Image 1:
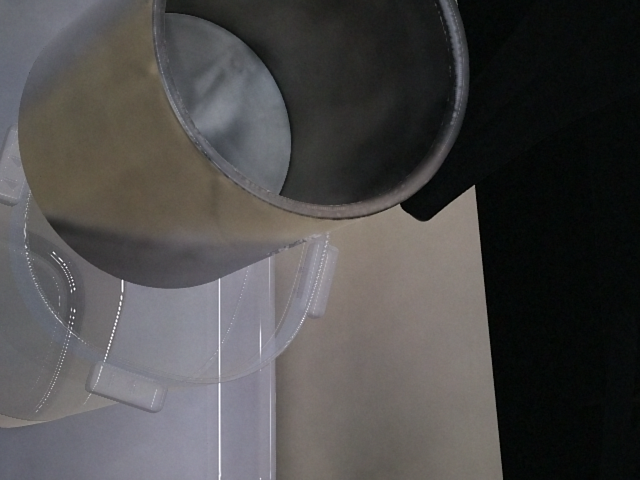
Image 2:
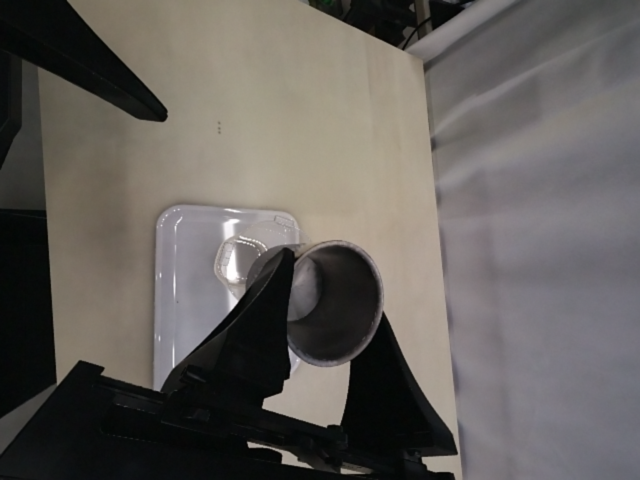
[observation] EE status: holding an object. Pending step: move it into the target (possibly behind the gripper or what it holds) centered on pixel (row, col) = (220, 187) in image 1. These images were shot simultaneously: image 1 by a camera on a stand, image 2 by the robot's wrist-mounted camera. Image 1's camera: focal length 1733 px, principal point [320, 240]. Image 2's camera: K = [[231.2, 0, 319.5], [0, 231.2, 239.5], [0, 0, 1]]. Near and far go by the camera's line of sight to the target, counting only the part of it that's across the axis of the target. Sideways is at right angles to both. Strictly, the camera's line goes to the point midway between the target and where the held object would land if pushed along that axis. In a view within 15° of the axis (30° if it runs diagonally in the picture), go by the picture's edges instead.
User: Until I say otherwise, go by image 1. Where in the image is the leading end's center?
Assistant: [160, 142]
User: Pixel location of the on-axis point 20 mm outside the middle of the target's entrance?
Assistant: [222, 203]
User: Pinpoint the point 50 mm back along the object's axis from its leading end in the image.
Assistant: [253, 84]
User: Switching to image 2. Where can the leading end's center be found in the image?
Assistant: [286, 284]
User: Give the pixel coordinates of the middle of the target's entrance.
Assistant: [275, 264]
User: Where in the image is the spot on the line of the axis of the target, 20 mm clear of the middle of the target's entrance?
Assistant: [284, 265]
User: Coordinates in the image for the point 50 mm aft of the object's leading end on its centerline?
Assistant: [313, 293]
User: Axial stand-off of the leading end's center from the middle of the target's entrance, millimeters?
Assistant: 3.9 mm
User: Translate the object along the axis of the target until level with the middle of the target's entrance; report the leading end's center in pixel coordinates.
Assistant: [285, 284]
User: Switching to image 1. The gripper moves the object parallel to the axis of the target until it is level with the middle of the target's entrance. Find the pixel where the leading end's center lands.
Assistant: [154, 146]
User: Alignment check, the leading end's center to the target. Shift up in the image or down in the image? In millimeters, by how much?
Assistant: down, 19.0 mm
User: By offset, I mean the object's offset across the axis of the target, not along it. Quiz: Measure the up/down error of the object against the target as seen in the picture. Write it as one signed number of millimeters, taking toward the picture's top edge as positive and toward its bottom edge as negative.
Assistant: +19.0 mm
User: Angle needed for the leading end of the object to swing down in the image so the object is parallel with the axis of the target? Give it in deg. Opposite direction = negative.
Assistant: -1
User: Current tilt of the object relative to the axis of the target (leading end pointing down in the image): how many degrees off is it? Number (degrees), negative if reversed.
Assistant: 1
